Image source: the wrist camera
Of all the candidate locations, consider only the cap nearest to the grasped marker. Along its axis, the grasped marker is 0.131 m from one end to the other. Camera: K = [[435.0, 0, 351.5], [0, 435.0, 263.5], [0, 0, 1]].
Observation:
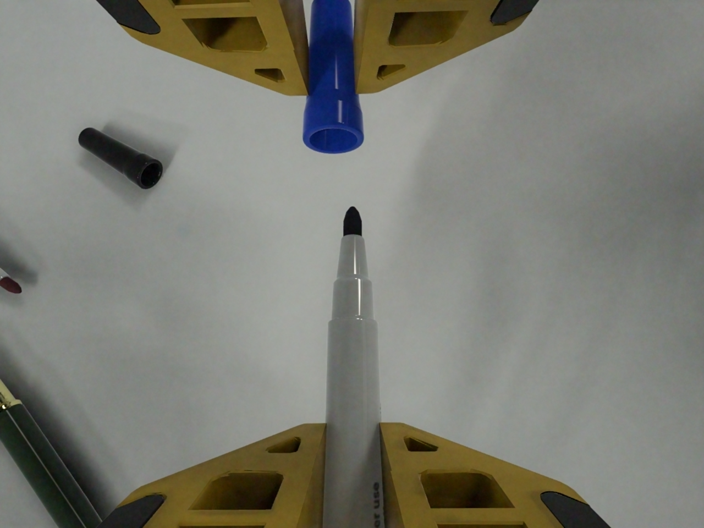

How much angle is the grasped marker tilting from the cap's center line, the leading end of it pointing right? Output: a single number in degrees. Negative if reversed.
+1

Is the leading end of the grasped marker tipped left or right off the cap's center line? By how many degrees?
Right, 1°

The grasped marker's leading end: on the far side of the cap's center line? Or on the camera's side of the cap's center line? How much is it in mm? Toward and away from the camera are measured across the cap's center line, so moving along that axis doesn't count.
Far side, 12 mm

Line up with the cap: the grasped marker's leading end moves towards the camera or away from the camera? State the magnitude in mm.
Towards, 12 mm

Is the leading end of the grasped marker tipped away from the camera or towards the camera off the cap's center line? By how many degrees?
Away, 9°

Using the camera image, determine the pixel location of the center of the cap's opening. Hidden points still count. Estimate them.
(333, 140)

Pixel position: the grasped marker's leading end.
(352, 207)

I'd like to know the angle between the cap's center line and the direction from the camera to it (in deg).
63°

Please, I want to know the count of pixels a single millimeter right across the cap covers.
4.4

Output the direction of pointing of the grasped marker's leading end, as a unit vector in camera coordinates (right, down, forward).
[0.00, -0.94, 0.35]

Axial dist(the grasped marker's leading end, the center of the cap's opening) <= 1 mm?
No

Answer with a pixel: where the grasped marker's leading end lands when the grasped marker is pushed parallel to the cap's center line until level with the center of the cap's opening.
(351, 163)

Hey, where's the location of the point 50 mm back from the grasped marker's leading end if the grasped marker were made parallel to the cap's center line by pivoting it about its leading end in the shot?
(357, 419)

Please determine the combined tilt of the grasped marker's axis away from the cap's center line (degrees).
9°
